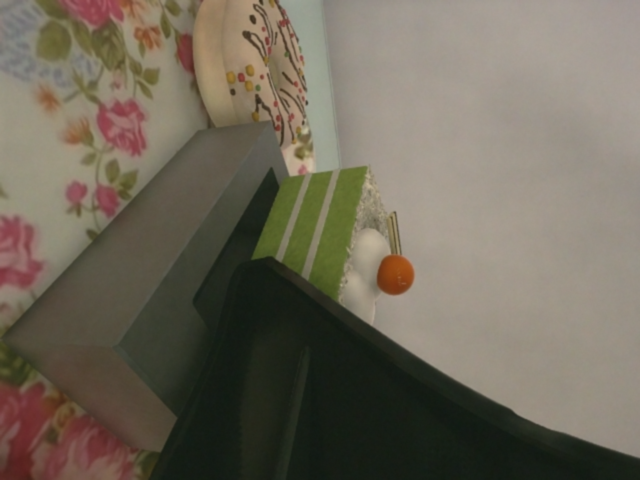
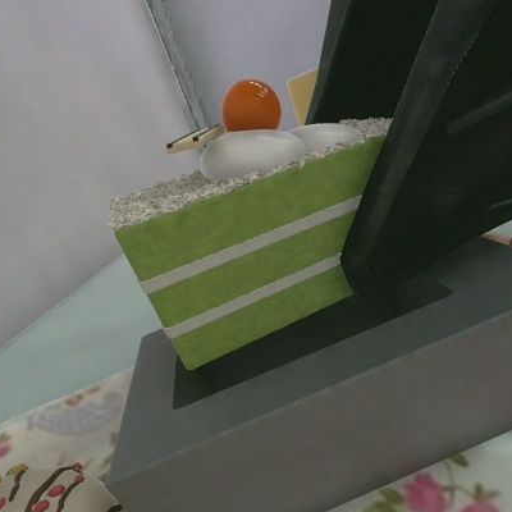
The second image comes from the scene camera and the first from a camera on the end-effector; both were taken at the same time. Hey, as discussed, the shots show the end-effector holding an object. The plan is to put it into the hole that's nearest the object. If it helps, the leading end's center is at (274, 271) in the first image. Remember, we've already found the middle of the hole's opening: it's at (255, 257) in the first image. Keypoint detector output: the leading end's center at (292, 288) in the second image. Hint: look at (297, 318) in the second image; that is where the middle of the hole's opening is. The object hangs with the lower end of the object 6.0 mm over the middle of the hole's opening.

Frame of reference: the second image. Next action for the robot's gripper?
Swing the object's tail end 4.2 degrees to the left and 3.6 degrees away from the viewer, pivoting on its leading end. Twist it 10.3 degrees clockwise, as seen from its tail end. Move the object 1.3 mm to the left and 5.1 mm toward the viewer. Then push it straight in.
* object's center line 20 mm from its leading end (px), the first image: (329, 271)
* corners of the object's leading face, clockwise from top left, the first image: (283, 176), (312, 227), (264, 380), (217, 339)
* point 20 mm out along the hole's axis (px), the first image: (311, 256)
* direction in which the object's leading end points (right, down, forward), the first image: [-0.91, 0.04, 0.41]
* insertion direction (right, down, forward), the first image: [-0.95, 0.03, 0.33]
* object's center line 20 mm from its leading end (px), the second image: (273, 213)
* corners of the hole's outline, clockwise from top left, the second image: (177, 338), (387, 252), (457, 292), (172, 411)
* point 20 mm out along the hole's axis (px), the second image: (272, 246)
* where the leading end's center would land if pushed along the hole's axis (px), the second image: (299, 307)
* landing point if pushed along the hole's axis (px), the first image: (258, 271)
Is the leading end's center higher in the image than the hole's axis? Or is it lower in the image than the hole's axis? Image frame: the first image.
lower
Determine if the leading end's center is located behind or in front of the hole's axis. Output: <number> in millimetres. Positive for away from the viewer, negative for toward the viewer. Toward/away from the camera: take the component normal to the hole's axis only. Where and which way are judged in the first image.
+2.1
